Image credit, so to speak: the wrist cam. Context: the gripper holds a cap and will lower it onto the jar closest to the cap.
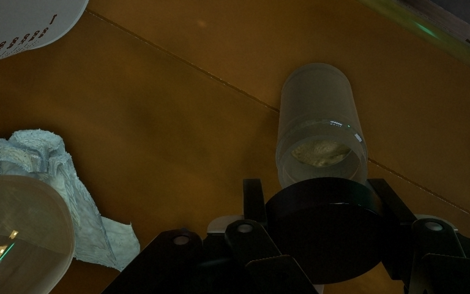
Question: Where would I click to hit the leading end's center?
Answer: [320, 221]

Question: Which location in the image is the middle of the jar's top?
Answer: [322, 173]

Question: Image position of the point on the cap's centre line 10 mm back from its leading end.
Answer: [324, 243]

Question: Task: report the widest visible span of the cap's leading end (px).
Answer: 125 px

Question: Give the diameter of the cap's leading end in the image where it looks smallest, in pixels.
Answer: 81 px

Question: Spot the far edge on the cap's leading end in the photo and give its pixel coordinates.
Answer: [321, 258]

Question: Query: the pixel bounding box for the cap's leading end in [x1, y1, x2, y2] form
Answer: [258, 176, 382, 258]

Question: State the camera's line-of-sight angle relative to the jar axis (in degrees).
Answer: 34 degrees

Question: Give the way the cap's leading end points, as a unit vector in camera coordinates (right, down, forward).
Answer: [0.00, -0.63, 0.77]

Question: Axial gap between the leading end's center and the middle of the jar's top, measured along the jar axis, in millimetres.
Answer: 36.7 mm

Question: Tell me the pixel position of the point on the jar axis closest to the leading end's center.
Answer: [326, 230]

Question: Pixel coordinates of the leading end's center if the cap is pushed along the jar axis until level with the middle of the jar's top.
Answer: [316, 165]

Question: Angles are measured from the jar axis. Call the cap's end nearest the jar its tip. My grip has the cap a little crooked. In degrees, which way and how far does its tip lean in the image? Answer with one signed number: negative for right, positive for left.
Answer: 6°

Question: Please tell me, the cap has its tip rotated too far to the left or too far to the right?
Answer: Too far to the left.

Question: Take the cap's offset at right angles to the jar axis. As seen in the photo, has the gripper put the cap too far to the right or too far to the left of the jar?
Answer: It has put it too far to the left.

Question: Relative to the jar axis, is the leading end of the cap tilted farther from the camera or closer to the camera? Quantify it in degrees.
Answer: closer, 10 degrees

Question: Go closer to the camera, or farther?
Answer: Farther.
